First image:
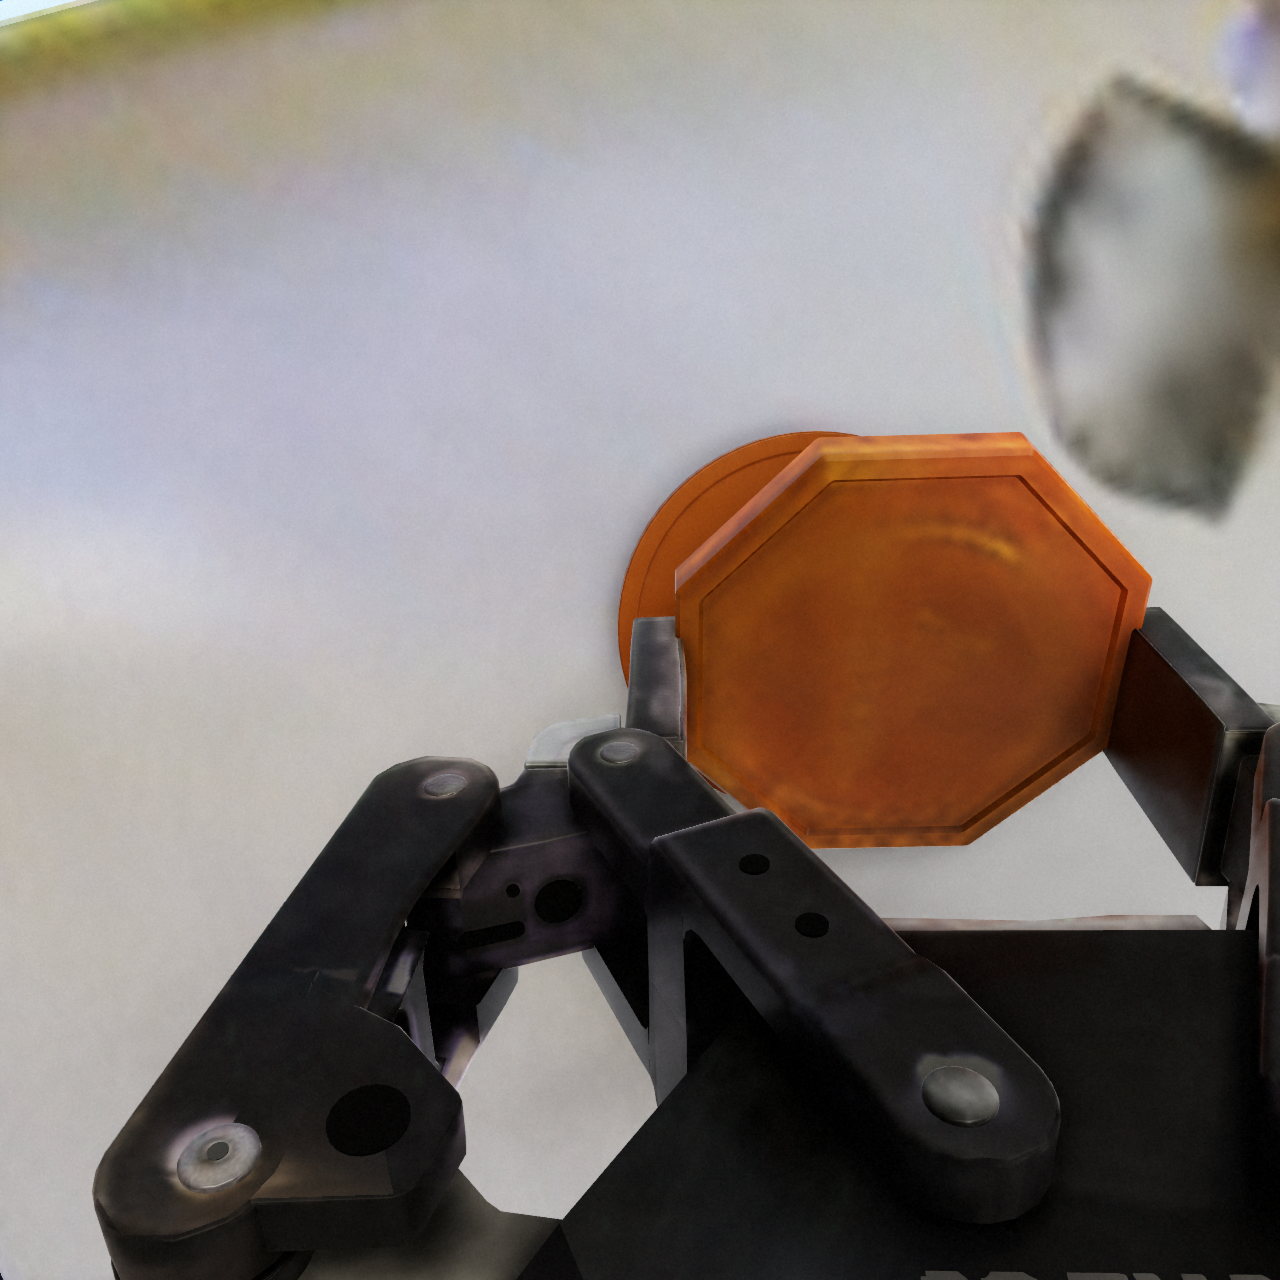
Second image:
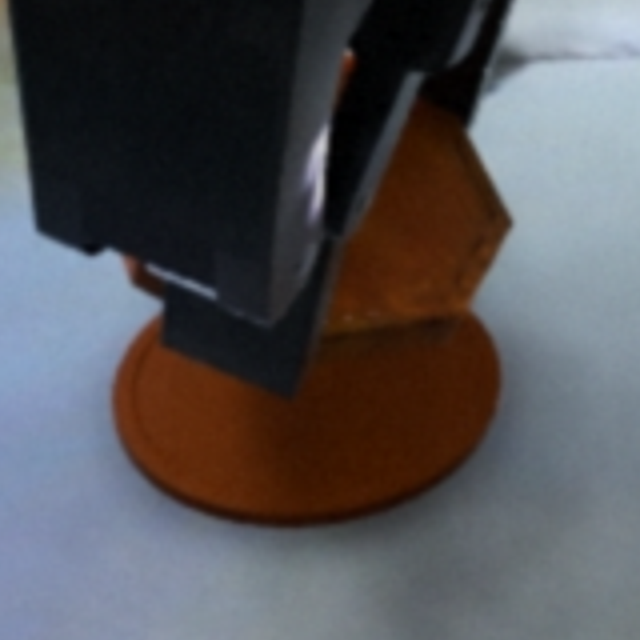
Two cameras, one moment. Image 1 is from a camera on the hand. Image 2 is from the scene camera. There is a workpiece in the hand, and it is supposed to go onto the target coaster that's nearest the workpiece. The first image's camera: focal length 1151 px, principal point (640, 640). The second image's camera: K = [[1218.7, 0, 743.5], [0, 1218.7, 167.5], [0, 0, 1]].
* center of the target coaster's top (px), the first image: (812, 628)
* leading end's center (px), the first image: (894, 644)
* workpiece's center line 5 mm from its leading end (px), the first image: (900, 663)
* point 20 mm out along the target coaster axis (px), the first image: (840, 653)
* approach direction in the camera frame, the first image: [-0.07, -0.20, 0.98]
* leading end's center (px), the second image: (309, 203)
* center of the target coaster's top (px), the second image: (317, 370)
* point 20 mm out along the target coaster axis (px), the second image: (318, 285)
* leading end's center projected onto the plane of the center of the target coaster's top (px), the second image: (309, 349)
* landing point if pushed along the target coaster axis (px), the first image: (838, 604)

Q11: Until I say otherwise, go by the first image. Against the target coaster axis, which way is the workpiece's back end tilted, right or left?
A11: left

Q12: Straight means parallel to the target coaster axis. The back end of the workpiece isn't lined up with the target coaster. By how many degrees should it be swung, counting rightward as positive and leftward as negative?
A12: +5°

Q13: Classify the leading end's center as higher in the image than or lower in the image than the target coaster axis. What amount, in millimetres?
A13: higher, 4 mm

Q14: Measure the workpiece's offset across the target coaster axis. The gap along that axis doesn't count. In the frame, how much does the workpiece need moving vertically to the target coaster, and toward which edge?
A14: 4 mm, toward the bottom edge

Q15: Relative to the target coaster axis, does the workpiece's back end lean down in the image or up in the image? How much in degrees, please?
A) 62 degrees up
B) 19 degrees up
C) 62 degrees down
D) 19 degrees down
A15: D

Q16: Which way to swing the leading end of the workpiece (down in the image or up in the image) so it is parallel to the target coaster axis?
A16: down
